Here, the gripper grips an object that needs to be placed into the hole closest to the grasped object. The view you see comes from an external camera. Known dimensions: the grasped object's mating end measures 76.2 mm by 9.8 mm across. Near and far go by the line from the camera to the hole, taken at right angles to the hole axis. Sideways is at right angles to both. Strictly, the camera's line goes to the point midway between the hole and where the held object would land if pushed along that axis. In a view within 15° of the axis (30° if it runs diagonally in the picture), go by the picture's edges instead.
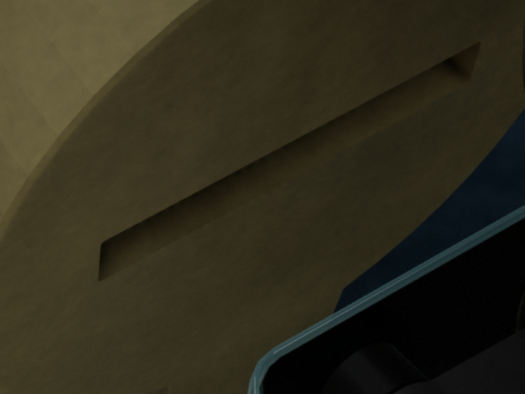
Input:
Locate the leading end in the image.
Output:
(410, 281)

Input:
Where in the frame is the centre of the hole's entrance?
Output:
(293, 159)

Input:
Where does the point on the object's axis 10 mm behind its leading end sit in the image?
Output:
(447, 324)

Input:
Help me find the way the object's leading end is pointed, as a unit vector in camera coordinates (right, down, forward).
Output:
[-0.56, -0.70, 0.45]

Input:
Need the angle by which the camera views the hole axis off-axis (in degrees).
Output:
66°

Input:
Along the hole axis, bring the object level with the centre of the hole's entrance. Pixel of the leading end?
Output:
(314, 165)

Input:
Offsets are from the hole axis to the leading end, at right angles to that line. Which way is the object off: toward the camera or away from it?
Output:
Away from the camera, 7.8 mm.

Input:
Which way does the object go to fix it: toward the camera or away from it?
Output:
Toward the camera, 7.8 mm.

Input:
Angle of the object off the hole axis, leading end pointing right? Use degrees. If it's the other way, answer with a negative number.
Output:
-1

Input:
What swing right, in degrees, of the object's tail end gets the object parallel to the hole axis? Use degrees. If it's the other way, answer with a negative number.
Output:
-1

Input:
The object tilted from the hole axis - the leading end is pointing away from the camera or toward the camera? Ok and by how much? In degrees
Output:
away, 1°

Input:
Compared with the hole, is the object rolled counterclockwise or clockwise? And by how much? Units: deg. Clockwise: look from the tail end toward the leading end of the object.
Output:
clockwise, 1°

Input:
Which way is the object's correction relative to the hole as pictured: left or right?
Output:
Left

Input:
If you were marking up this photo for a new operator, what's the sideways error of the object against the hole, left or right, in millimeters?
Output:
Right, 2.0 mm
